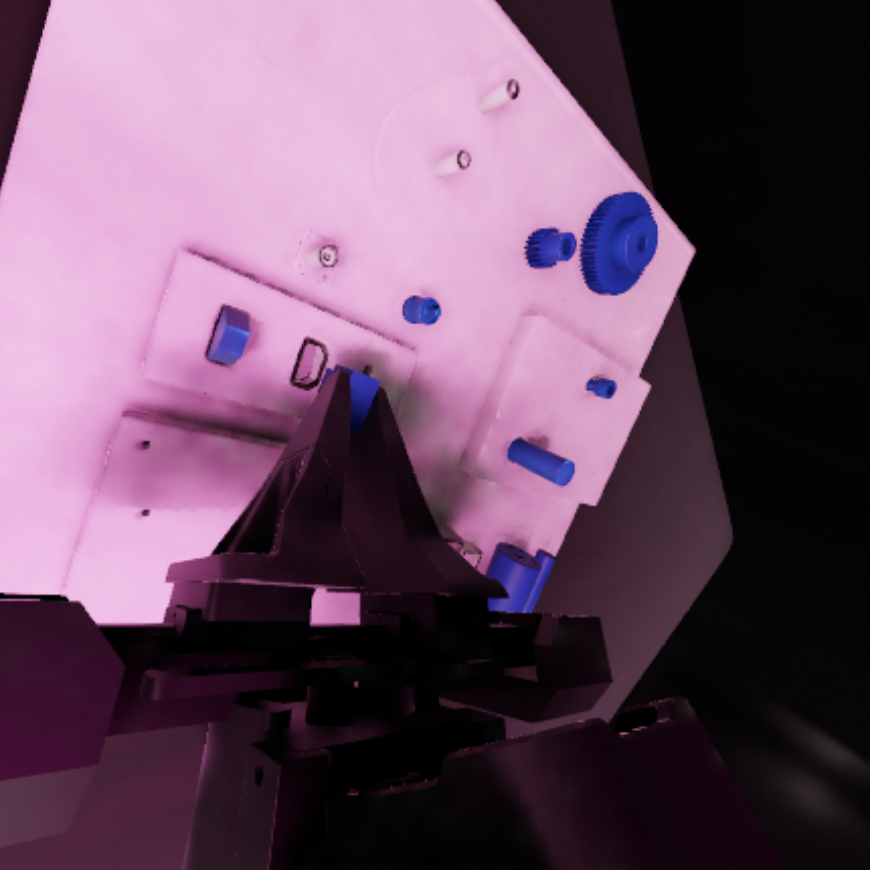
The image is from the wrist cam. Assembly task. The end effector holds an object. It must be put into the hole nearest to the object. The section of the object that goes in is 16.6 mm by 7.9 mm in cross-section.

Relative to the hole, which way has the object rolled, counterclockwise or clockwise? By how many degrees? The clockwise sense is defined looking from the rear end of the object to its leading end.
3° clockwise
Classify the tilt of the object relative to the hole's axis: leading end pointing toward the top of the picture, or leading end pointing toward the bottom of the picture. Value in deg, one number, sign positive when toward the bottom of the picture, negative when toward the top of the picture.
3
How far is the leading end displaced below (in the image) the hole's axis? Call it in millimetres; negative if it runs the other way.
6
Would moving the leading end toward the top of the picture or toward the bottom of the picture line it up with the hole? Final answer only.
up
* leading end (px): (328, 389)
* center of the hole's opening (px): (310, 365)
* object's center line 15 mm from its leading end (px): (343, 396)
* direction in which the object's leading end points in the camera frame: [-0.48, -0.22, 0.85]
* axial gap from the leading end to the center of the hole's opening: 19 mm
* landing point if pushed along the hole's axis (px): (312, 379)
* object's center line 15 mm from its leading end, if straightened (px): (342, 398)
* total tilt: 3°
